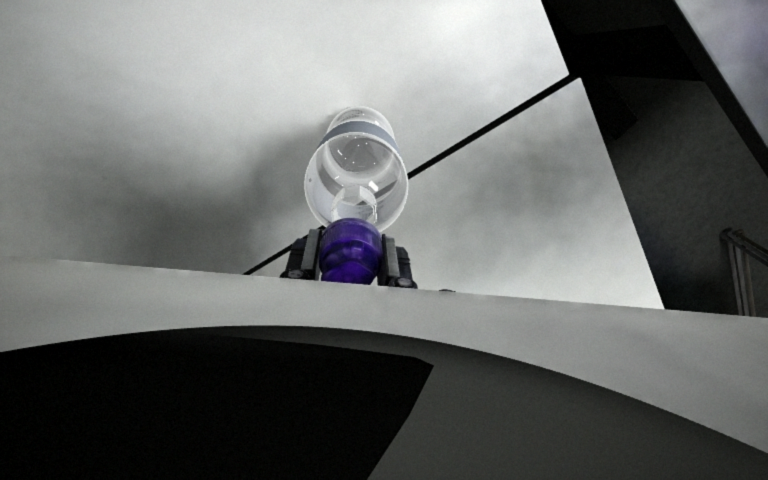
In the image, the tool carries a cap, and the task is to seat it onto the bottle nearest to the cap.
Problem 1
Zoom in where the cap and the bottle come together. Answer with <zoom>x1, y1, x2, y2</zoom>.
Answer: <zoom>260, 150, 410, 300</zoom>
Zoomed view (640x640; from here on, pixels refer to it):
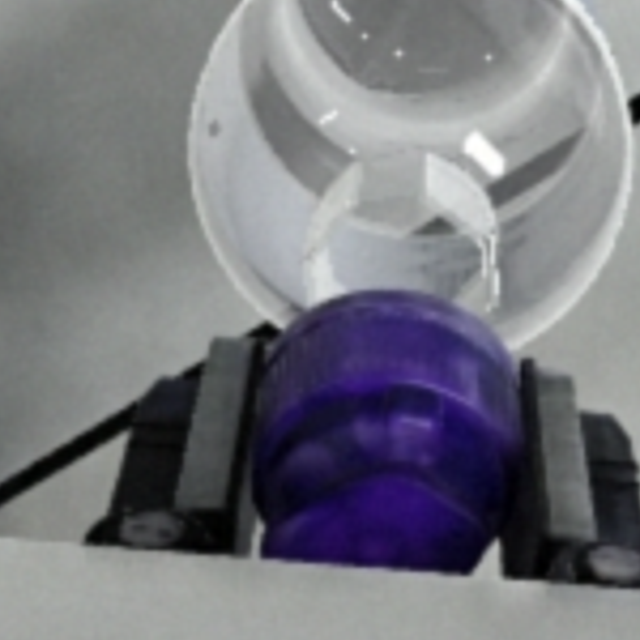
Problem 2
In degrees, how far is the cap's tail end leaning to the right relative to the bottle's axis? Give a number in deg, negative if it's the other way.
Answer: 1
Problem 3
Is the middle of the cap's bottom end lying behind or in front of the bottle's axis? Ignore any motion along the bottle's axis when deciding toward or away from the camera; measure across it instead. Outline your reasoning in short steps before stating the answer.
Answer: Leading end at (390, 399), bottle at (399, 287)
Gap along the axis ≈ 25.2 mm
Pushed straight on, it lands at (397, 317)
Its miss has a component of 30.7 px away from the viewer
Scale that way ≈ 6.94 px/mm
Offset = 30.7 / 6.94 = 4.4 mm
=> Behind
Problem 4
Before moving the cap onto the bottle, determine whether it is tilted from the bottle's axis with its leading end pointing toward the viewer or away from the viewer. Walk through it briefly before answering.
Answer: If it were straight, the cap would be seen about 26° from end-on
It's seen about 37° from end-on
Its tail end leans 37 - 26 = 11° away from the viewer, so its leading end points toward the viewer
=> Toward
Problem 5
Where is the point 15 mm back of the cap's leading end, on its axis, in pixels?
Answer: (385, 479)
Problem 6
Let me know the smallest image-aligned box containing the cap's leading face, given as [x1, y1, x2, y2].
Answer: [257, 286, 522, 501]
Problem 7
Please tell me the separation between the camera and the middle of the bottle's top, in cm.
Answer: 22.3 cm
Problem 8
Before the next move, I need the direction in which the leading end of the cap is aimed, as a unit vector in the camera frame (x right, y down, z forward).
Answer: [-0.03, -0.60, 0.80]
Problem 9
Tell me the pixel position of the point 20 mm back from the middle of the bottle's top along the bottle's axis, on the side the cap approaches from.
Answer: (393, 348)
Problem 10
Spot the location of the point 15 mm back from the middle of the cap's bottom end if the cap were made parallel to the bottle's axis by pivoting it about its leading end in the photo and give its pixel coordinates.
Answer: (385, 456)
